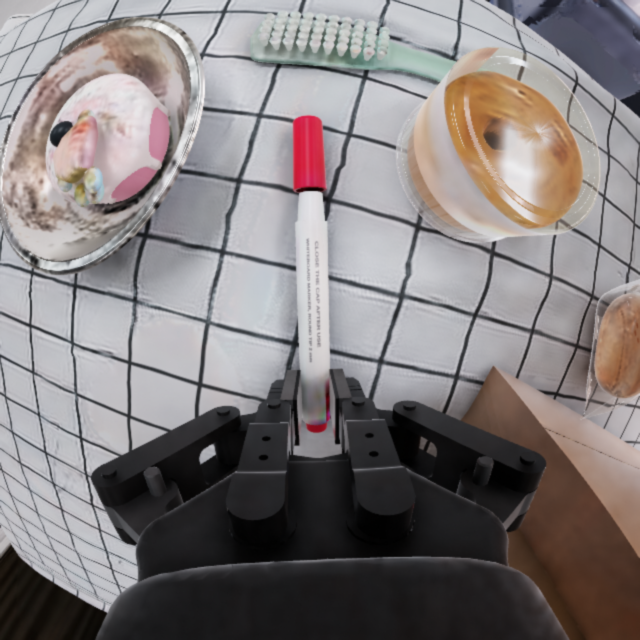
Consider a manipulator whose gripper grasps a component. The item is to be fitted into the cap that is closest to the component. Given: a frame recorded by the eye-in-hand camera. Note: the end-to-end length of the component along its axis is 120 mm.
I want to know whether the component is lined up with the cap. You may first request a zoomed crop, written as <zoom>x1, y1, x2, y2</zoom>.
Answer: <zoom>240, 170, 350, 280</zoom>
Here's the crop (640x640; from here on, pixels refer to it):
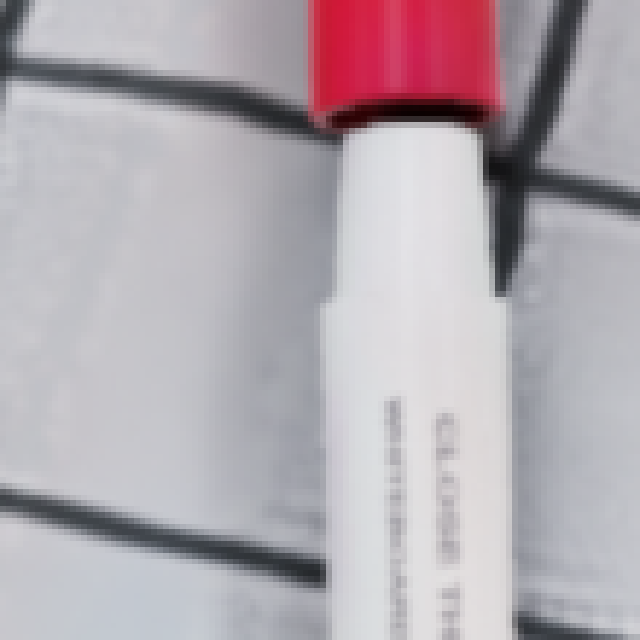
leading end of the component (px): (411, 135)
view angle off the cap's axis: 78°
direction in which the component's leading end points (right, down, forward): [-0.02, -0.98, -0.18]
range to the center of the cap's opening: 15.4 cm
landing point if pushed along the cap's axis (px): (410, 113)
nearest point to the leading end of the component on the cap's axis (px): (407, 139)
